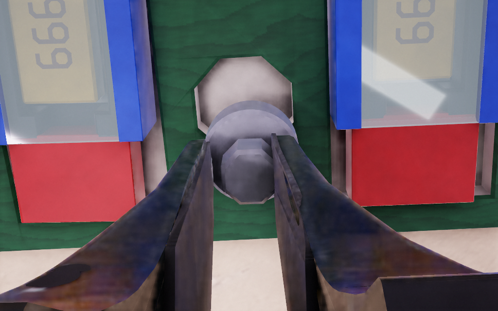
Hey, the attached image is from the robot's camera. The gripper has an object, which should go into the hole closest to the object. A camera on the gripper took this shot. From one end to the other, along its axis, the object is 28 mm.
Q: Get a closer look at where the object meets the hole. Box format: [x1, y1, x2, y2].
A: [130, 10, 370, 250]
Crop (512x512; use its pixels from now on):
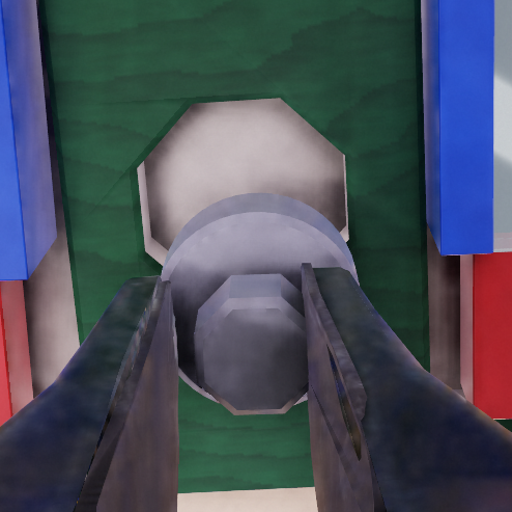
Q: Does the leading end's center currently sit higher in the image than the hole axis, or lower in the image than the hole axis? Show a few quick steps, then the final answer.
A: Leading end at (259, 286), hole at (242, 205)
Gap along the axis ≈ 11.4 mm
Pushed straight in, it lands at (261, 262)
Its miss has a component of 56.8 px down in the image
Scale that way ≈ 6.89 px/mm
Offset = 56.8 / 6.89 = 8.2 mm
So: Lower
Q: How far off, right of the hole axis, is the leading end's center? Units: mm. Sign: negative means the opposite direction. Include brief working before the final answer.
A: Leading end at (259, 286), hole at (242, 205)
Gap along the axis ≈ 11.4 mm
Pushed straight in, it lands at (261, 262)
Its miss has a component of 18.2 px right
Scale that way ≈ 7.1 px/mm
Offset = 18.2 / 7.1 = 2.6 mm
So: 2.6
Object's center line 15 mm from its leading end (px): (258, 322)
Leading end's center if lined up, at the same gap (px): (239, 226)
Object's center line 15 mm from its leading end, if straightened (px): (256, 323)
